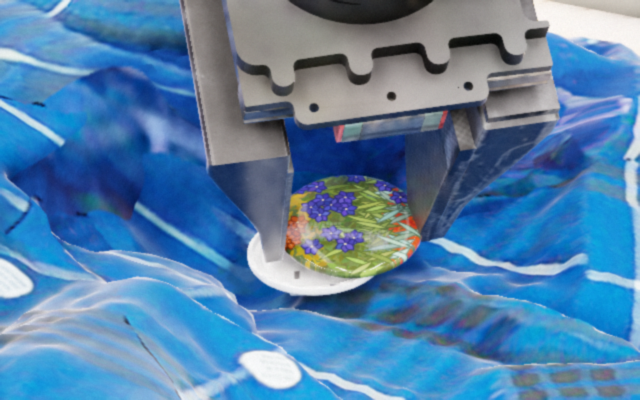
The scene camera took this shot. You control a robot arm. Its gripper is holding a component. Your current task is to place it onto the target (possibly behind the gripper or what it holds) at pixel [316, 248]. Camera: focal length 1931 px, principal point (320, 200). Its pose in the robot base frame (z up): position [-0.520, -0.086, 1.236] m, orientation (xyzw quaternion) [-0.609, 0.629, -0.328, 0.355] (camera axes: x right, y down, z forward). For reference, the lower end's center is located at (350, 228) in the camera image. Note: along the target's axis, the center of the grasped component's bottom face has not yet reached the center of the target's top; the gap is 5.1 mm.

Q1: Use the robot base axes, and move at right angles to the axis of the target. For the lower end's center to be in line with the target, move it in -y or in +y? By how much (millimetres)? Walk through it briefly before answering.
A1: Move right ≈ -10.3 mm, along [0.02, -1.00, 0.00]
Move away from the camera ≈ -1.9 mm, along [1.00, 0.02, 0.00]
y: -10.3 × -1.0 + -1.9 × 0.02 = 10.3 mm
=> 10.3 mm +y

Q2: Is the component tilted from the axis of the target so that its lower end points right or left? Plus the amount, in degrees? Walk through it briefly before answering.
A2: Lower end at (350, 228)
10 mm back along its center line: (350, 203)
If it were straight, that would be at (348, 200)
The difference has a component of 1.3 px right
At about 3.39 px/mm, that's 1.3 / 3.39 = 0.4 mm
Its tail end leans asin(0.4 / 10) = 2° that way, so its lower end points left
=> 2° left

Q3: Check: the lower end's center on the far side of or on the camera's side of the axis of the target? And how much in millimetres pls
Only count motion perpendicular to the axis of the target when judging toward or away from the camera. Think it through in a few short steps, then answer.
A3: Lower end at (350, 228), target at (316, 248)
Gap along the axis ≈ 5.1 mm
Pushed straight on, it lands at (350, 243)
Its miss has a component of 3.6 px away from the camera
Scale that way ≈ 1.85 px/mm
Offset = 3.6 / 1.85 = 1.9 mm
=> 1.9 mm to the far side

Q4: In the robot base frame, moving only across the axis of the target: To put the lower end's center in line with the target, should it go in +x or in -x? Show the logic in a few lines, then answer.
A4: Move right ≈ -10.3 mm, along [0.02, -1.00, 0.00]
Move away from the camera ≈ -1.9 mm, along [1.00, 0.02, 0.00]
x: -10.3 × 0.02 + -1.9 × 1.0 = -2.1 mm
=> -x

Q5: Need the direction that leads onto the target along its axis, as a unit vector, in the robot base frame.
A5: [0.00, 0.00, -1.00]

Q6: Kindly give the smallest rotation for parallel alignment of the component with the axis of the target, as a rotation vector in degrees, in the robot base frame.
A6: [-2, 10, 0]

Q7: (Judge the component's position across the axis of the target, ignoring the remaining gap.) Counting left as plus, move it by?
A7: 10.3 mm

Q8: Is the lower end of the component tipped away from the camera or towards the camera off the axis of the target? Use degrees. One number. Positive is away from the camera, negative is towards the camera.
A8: 10

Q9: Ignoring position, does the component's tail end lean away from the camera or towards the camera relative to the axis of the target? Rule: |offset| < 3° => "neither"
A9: Towards
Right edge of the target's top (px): (386, 244)
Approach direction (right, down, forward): [0.05, 0.85, 0.53]
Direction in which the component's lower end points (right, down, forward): [0.00, 0.74, 0.67]
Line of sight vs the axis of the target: 56°
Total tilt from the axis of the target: 10°
